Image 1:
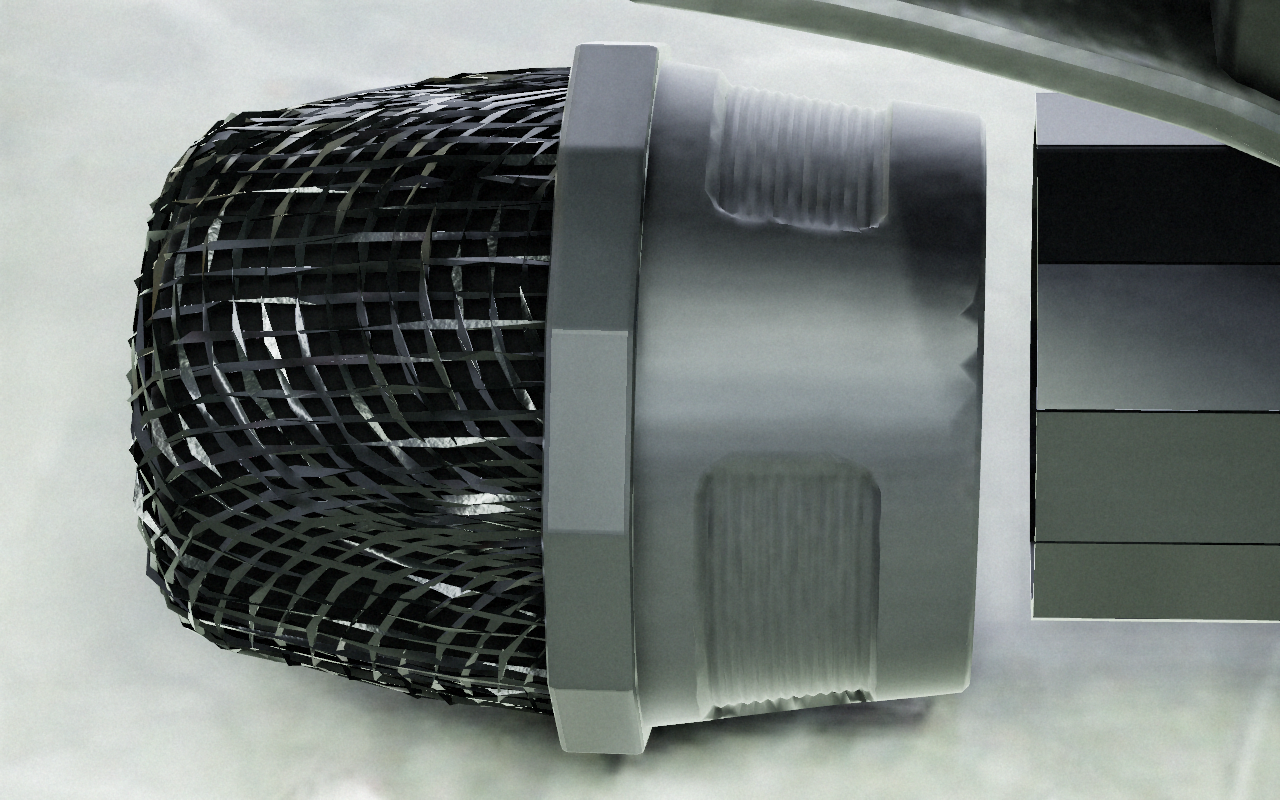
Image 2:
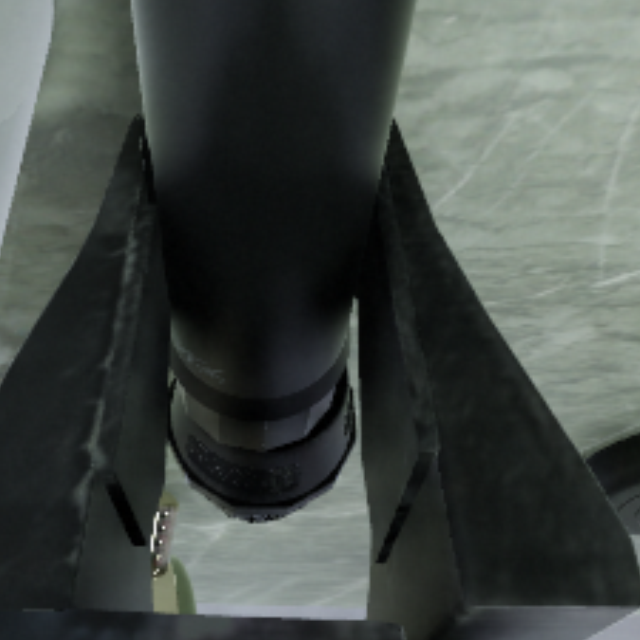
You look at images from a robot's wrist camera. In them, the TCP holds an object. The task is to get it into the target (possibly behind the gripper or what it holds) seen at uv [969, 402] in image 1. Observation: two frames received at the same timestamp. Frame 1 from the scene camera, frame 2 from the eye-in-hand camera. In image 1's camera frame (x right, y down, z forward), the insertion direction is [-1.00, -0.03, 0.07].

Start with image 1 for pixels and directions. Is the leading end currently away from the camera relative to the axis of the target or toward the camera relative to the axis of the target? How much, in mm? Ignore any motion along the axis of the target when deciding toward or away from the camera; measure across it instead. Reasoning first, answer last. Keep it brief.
Image 1: leading end at (1029, 360), target at (969, 402)
Image 2: leading end at (255, 372), target at (264, 371)
Let g be the gap along the axis, d the offset away from image 1's camera, and s the offset downward in image 1
s ≈ -3.1 mm
In image 1 it looks 4.1 mm out along the axis: 1.0 g - 0.02 d = 4.1
In image 2 it looks -2.0 mm across the axis (right is positive): -0.85 d + 0.52 s = -2.0
Solving: g = 4.1 mm, d = 0.5 mm
Answer: 0.5 mm away
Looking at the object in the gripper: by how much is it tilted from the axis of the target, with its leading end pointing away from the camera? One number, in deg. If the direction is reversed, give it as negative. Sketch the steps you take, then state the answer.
Leading end at (1029, 360)
10 mm back along its center line: (1171, 359)
If it were straight, that would be at (1171, 363)
The difference has a component of 0.1 px toward the camera
At about 1.01 px/mm, that's 0.1 / 1.01 = 0.1 mm
Its tail end leans asin(0.1 / 10) = 1° that way, so its leading end points away from the camera
Answer: +1
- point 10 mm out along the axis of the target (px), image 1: (1111, 406)
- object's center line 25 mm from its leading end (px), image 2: (258, 322)
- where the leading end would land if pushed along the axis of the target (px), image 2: (255, 380)
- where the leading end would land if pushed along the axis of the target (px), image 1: (970, 358)
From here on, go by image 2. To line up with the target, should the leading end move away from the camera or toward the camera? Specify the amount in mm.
2.4 mm away
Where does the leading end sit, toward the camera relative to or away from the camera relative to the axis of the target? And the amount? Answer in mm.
2.4 mm toward
